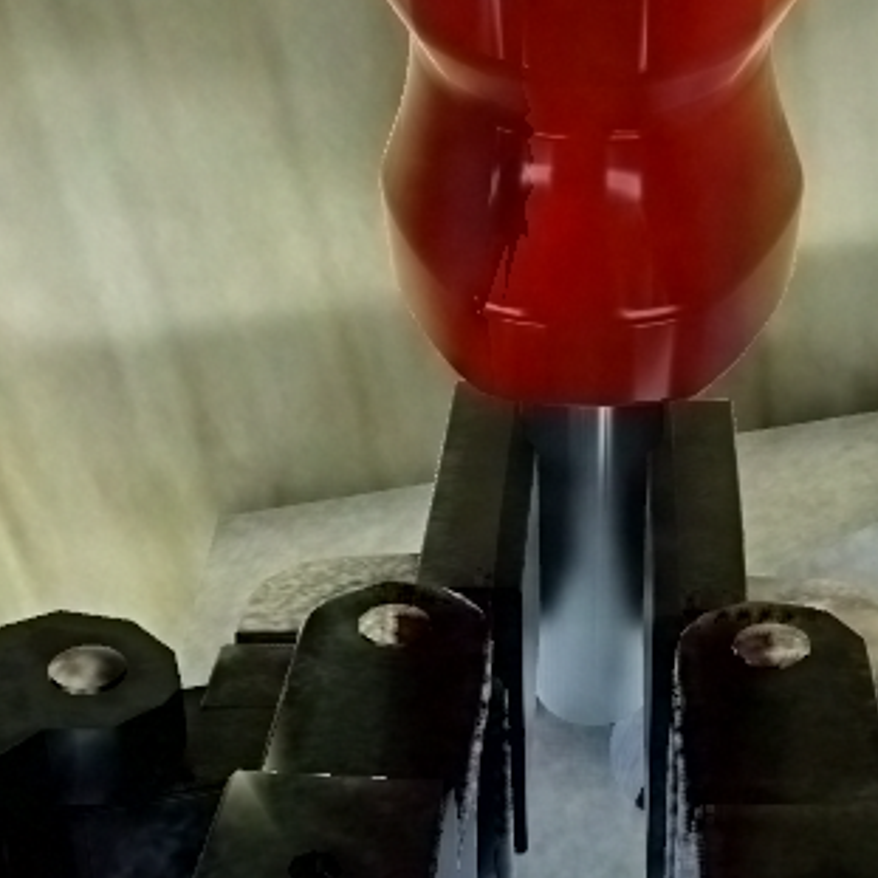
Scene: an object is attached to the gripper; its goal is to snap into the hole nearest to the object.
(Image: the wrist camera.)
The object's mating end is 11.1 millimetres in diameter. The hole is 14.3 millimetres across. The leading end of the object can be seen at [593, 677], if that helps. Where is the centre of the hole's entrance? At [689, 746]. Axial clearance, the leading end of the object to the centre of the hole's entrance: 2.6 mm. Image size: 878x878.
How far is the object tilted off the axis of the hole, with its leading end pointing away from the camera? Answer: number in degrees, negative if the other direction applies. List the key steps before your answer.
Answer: Leading end at [593, 677]
50 mm back along its center line: [591, 284]
If it were straight, that would be at [499, 381]
The difference has a component of 78.1 px farther from the camera
At about 11.58 px/mm, that's 78.1 / 11.58 = 6.7 mm
Its tail end leans asin(6.7 / 50) = 8° that way, so its leading end points closer to the camera
Final answer: -8
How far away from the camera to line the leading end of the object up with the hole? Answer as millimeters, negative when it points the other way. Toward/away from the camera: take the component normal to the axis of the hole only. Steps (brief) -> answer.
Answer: Leading end at [593, 677], hole at [689, 746]
Gap along the axis ≈ 2.6 mm
Pushed straight in, it lands at [597, 689]
Its miss has a component of 80.6 px farther from the camera
Scale that way ≈ 10.28 px/mm
Offset = 80.6 / 10.28 = 7.8 mm
Final answer: -7.8
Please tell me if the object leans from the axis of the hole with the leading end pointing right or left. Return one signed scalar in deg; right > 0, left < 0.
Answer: -9
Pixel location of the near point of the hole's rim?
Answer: [711, 820]
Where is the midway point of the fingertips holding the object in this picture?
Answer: [590, 500]
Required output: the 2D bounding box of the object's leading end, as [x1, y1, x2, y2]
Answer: [532, 627, 655, 729]
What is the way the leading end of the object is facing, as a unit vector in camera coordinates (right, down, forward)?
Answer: [0.00, 0.67, 0.74]
